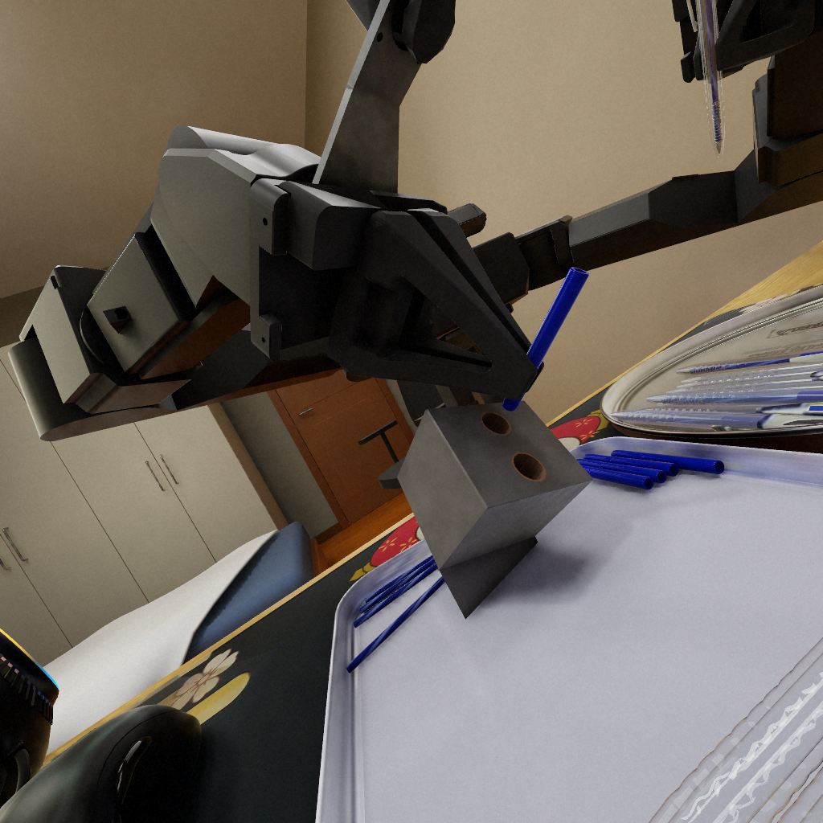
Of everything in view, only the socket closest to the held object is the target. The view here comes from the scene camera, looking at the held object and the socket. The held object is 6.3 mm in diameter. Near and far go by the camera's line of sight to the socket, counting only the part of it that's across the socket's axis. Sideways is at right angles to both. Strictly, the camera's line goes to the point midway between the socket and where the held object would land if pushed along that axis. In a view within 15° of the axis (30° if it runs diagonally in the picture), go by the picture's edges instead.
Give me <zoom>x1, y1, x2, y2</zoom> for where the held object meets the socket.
<zoom>460, 340, 580, 460</zoom>
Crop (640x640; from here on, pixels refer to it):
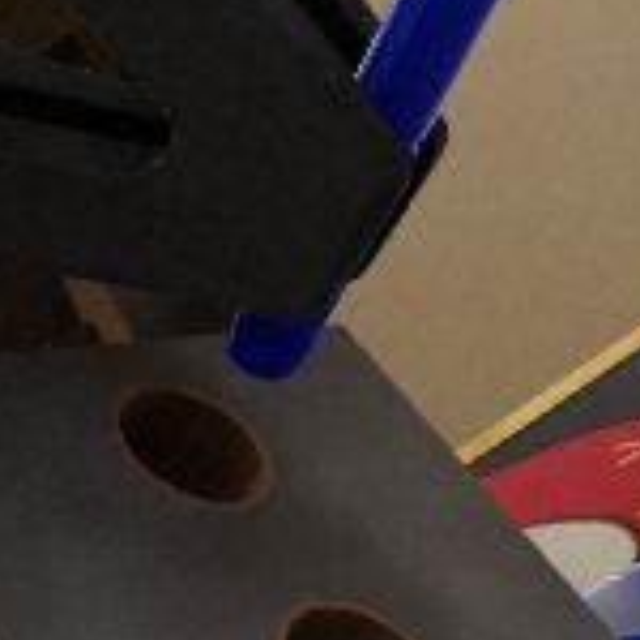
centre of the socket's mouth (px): [192, 444]
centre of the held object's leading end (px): [256, 363]
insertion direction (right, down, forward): [-0.28, 0.72, 0.63]
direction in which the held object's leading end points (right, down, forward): [-0.23, 0.76, 0.61]
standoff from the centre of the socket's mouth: 6.6 mm
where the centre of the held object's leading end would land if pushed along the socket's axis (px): [218, 423]
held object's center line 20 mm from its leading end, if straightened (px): [386, 155]
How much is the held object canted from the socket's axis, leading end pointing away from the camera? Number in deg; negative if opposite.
-1
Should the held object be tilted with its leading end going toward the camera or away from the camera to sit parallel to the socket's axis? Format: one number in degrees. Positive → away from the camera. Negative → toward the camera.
1
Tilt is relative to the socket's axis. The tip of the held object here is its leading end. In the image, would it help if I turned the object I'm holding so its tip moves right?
No
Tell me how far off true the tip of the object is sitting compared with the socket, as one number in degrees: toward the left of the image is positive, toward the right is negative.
-4°
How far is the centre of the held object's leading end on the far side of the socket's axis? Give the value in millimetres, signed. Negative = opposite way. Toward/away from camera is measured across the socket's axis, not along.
4.4
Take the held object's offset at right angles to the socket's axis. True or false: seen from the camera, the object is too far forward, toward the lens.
False
